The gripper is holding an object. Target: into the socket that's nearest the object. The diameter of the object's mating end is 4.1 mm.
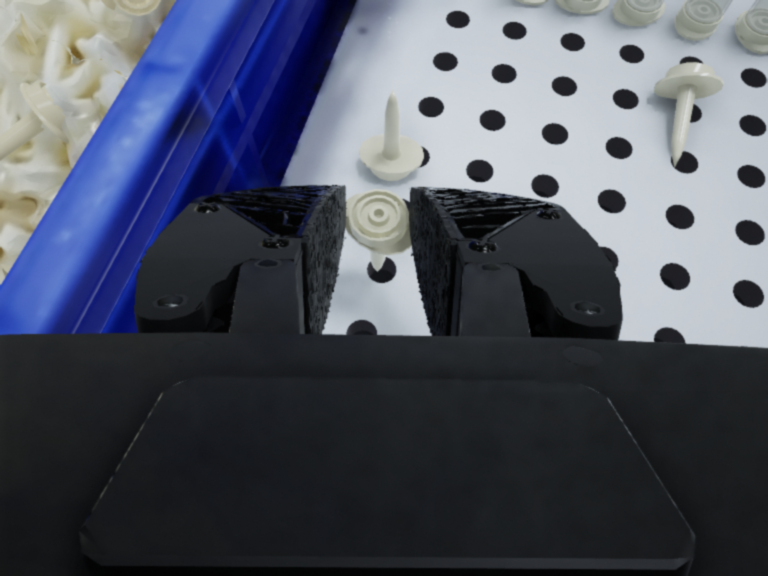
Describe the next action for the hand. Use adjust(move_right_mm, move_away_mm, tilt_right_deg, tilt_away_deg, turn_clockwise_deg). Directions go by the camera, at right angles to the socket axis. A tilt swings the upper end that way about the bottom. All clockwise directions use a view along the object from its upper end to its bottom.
adjust(1.6, 1.5, -1, 0, 0)
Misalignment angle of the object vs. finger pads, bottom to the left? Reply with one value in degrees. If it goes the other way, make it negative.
0
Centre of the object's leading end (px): (377, 271)
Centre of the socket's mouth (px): (381, 269)
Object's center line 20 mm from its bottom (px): (378, 244)
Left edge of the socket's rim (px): (366, 269)
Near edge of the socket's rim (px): (382, 283)
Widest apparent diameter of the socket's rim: 30 px
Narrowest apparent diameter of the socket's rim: 27 px
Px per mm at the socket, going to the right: 2.9
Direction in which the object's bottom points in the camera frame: [-0.02, 0.40, 0.92]
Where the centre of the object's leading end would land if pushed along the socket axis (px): (377, 273)
